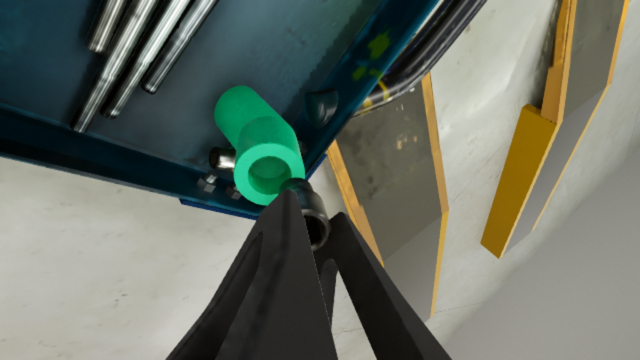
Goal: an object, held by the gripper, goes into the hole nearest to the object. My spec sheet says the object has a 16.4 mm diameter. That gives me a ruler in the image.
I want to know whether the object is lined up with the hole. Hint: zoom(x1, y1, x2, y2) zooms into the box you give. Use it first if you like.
zoom(200, 70, 350, 220)
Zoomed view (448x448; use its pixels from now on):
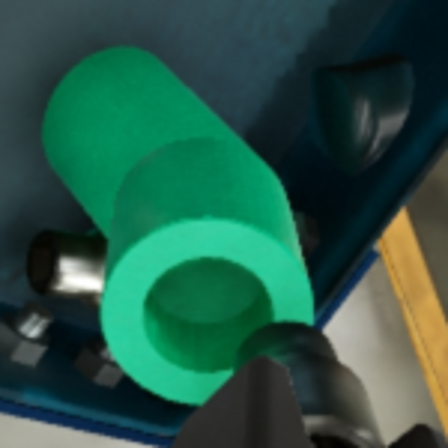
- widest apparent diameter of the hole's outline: 133 px
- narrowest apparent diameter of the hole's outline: 116 px
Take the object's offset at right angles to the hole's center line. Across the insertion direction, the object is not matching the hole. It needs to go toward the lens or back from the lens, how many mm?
Back from the lens, 2.5 mm.
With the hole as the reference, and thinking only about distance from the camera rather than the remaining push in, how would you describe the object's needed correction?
Further from the camera
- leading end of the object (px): (284, 364)
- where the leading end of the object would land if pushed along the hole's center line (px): (271, 292)
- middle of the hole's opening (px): (208, 316)
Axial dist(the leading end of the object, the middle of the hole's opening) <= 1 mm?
no
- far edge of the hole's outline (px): (216, 372)
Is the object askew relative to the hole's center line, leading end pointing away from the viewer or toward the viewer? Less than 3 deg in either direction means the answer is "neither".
neither
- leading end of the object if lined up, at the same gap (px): (213, 391)
